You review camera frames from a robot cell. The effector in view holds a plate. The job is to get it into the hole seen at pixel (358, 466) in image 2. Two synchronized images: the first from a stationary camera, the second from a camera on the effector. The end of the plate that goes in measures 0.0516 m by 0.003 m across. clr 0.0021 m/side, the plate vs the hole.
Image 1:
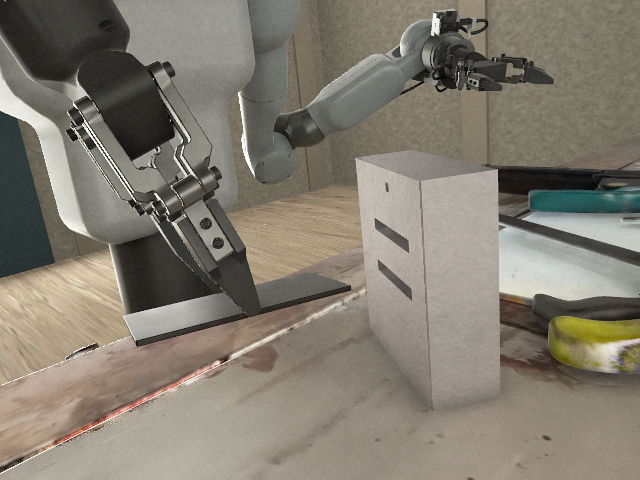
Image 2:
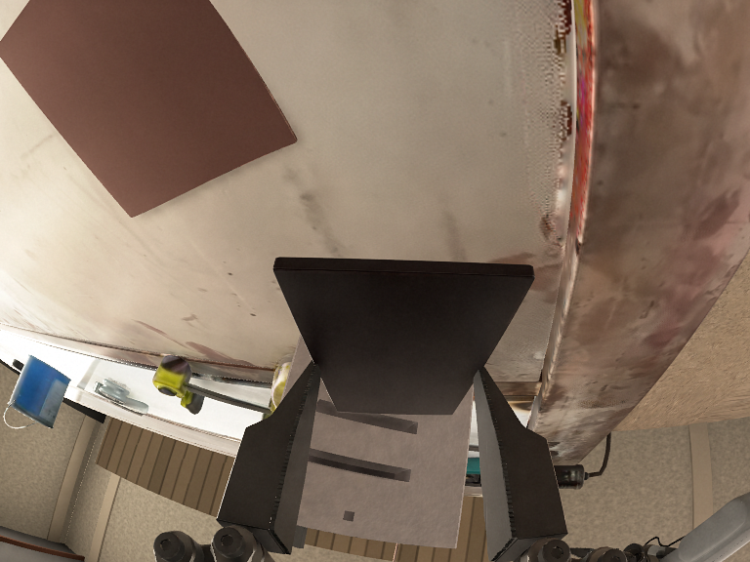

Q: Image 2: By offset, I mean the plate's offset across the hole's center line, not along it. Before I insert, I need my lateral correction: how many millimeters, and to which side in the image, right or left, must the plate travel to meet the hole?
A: 9 mm, left
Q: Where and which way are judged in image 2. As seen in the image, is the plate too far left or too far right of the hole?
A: Too far right
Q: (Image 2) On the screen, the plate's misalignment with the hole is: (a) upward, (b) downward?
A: (a) upward
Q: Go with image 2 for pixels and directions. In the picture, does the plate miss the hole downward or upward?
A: It misses upward in the picture.
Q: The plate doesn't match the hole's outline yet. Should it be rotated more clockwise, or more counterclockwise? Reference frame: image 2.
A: It should be rotated more clockwise.
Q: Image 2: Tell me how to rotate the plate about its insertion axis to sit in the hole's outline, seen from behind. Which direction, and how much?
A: Clockwise, 7.1 degrees
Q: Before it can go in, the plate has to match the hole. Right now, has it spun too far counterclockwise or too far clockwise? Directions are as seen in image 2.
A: counterclockwise
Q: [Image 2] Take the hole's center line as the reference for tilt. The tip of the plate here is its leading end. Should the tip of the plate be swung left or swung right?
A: It should be swung left.
